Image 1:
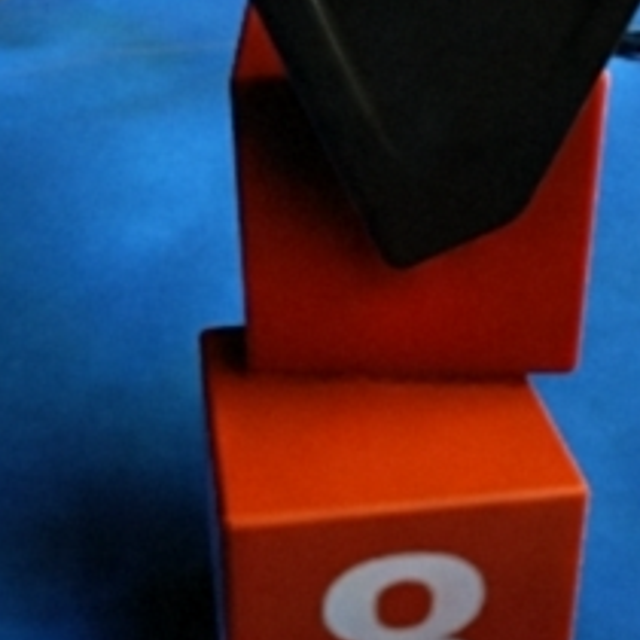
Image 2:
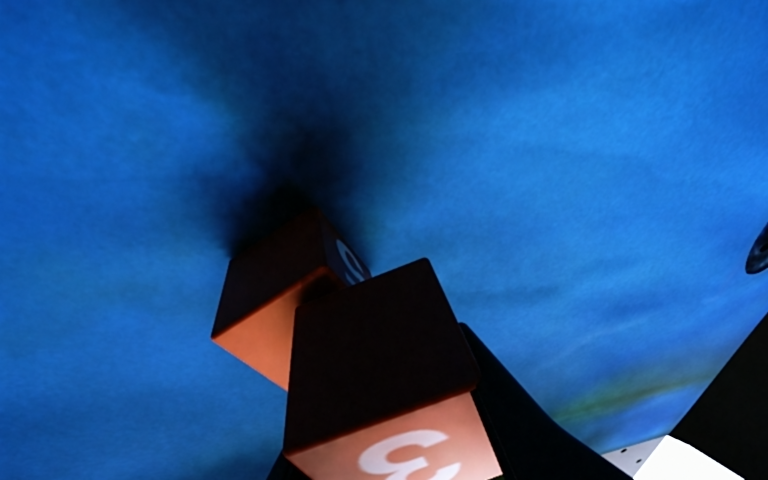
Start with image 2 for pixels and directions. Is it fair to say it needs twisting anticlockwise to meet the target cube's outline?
Yes
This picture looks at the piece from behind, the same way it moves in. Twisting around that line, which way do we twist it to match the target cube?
Counterclockwise.
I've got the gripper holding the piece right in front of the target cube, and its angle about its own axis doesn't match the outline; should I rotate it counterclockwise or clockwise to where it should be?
Rotate it 10° counterclockwise.
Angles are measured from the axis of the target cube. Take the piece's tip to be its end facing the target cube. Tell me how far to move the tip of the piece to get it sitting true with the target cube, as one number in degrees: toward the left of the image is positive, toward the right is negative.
5°
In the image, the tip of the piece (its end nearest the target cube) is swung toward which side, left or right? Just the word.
right
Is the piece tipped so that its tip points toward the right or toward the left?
Its tip points toward the right.
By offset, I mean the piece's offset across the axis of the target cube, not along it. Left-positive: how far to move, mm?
17.1 mm
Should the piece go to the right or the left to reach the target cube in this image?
The left
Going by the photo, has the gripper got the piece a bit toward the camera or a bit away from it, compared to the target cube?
A bit toward the camera, 1.3 mm.
